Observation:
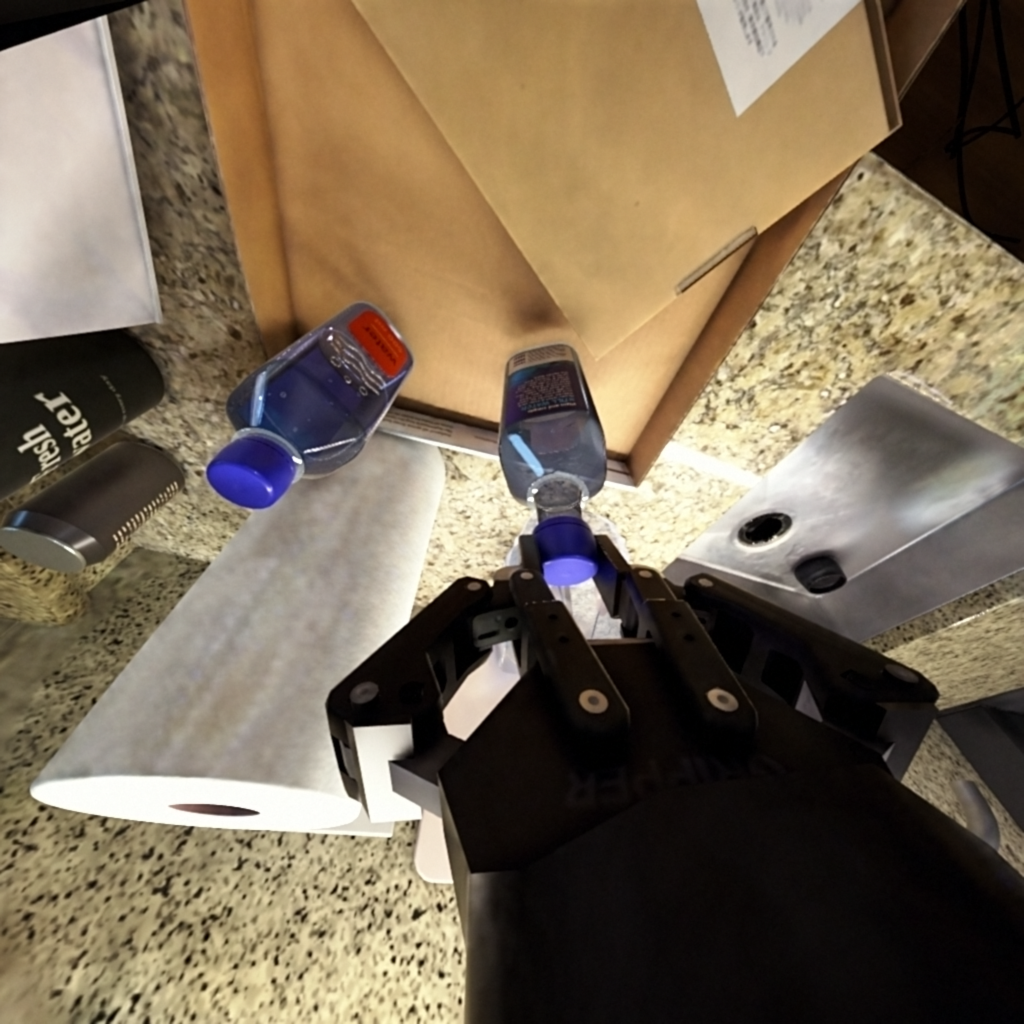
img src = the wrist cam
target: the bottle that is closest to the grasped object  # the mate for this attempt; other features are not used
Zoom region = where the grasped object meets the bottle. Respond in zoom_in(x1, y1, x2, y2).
zoom_in(500, 490, 600, 590)
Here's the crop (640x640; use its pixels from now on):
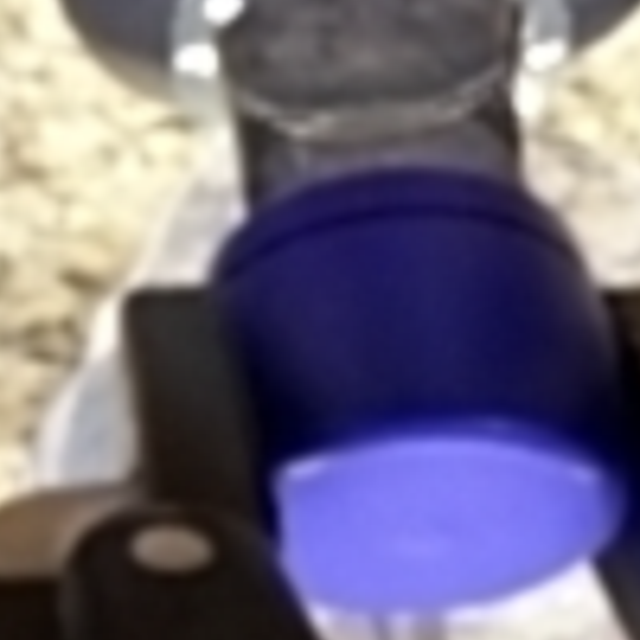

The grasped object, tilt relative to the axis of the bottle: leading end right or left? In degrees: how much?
0°

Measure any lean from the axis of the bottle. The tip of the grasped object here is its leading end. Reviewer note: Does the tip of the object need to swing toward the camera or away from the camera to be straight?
The tip needs to swing 9° away from the camera.

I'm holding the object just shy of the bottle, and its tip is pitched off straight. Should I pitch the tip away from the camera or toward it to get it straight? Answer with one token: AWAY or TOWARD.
AWAY

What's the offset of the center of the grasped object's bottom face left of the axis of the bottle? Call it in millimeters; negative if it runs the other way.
0
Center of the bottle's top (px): [385, 213]
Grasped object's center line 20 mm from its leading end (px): [419, 511]
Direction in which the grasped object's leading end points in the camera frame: [-0.01, -0.78, 0.62]

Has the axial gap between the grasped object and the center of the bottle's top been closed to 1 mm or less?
No
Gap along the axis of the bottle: 7 mm
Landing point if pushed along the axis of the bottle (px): [383, 212]
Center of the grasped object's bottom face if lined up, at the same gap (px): [393, 278]
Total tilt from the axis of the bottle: 9°
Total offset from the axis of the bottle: 0 mm
